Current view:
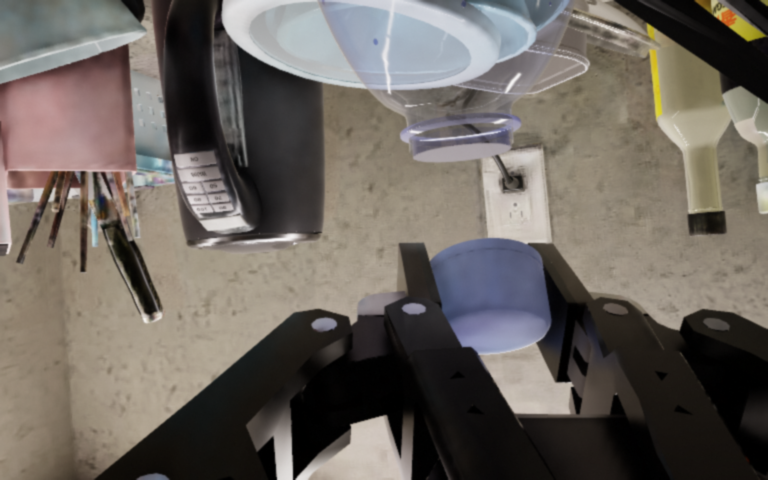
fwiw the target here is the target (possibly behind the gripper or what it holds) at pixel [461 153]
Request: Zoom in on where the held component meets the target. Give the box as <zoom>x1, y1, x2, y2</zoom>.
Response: <zoom>330, 30, 650, 350</zoom>
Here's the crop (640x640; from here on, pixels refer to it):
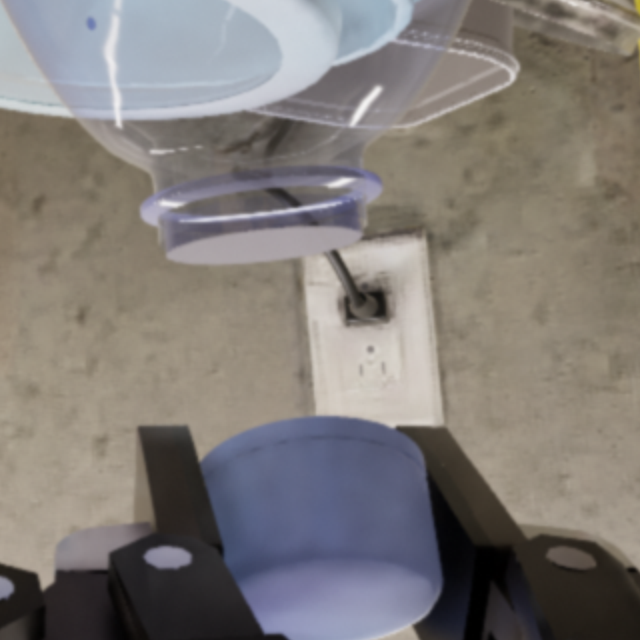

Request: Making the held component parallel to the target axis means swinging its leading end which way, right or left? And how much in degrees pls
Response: right, 1 degree

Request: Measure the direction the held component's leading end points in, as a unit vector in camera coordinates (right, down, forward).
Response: [-0.02, -0.85, 0.53]

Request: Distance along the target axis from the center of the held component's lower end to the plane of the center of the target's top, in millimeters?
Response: 29.7 mm

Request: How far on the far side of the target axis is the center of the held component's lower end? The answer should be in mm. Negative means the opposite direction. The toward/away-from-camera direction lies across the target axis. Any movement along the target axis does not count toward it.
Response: 5.9

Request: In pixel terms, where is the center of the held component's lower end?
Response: (306, 476)

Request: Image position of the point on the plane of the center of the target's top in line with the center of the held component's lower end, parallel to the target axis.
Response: (286, 252)

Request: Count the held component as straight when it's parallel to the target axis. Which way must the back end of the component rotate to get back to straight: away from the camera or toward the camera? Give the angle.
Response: Away from the camera, 30°

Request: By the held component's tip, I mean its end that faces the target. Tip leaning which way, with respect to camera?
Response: Away from the camera.

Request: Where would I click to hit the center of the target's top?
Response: (263, 247)

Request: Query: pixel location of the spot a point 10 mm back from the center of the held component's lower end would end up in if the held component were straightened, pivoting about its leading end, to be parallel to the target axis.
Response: (313, 552)

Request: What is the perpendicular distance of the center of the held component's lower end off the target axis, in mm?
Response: 6.6 mm

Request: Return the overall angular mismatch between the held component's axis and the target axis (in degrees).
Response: 30 degrees
